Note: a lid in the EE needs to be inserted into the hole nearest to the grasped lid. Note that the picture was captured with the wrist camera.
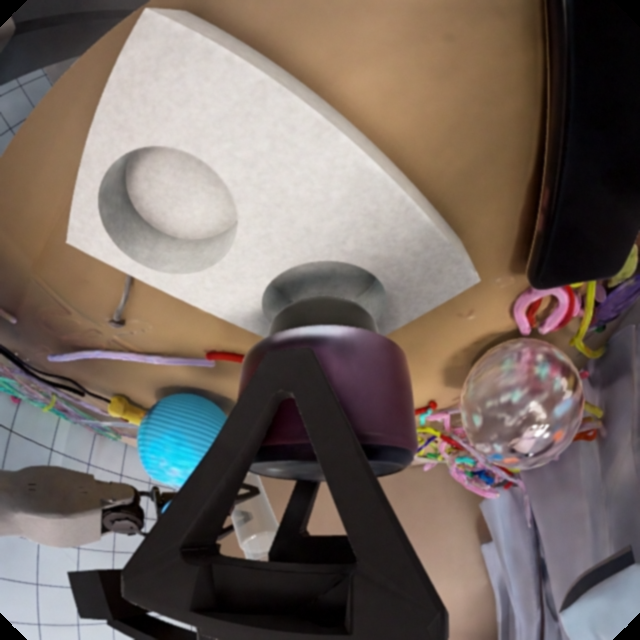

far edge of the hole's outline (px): (324, 341)
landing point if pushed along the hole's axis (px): (322, 321)
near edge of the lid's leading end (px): (321, 293)
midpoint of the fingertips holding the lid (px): (317, 393)
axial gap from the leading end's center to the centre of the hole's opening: 3.1 mm
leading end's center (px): (323, 327)
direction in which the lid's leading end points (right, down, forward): [0.00, -0.80, 0.59]

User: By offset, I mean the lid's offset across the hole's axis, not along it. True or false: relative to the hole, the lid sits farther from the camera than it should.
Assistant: True

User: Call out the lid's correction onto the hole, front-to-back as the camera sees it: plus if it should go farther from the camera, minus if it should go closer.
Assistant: -10.2 mm
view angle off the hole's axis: 50.9 deg
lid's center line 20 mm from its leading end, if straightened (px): (323, 365)
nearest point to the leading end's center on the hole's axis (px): (324, 313)
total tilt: 1.0 deg
